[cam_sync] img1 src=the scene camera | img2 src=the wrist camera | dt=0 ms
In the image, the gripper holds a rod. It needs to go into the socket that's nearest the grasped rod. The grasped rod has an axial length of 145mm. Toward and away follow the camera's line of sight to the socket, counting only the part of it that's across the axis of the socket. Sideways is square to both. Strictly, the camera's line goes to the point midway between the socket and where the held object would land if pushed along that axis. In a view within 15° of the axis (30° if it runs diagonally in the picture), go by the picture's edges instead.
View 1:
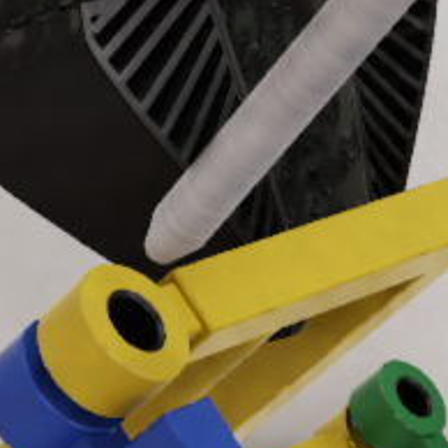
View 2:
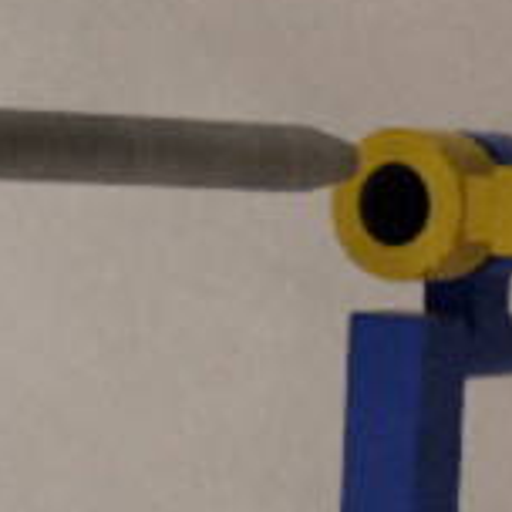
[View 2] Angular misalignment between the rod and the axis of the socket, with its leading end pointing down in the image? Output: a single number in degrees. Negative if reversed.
1.7
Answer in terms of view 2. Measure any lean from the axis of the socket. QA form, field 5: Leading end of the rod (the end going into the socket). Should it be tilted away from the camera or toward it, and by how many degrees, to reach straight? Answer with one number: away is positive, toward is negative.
16.0°
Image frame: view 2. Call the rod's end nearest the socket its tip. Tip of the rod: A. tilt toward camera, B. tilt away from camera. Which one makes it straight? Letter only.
B
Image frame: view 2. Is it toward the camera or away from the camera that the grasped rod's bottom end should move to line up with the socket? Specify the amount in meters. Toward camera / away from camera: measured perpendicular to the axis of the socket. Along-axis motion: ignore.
0.0000 m
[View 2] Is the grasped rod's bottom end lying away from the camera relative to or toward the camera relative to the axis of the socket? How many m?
0.0000 m
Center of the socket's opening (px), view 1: (136, 320)
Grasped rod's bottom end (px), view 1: (160, 249)
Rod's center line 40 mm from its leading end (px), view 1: (338, 38)
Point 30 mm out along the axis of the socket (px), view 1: (322, 156)
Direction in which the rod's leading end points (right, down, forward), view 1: [-0.42, 0.45, 0.78]
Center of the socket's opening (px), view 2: (393, 204)
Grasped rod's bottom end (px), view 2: (347, 161)
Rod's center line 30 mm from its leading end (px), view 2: (71, 147)
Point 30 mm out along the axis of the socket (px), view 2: (196, 205)
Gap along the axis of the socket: 0.0076 m
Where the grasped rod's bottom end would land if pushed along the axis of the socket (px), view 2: (393, 161)
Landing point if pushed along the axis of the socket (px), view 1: (115, 289)
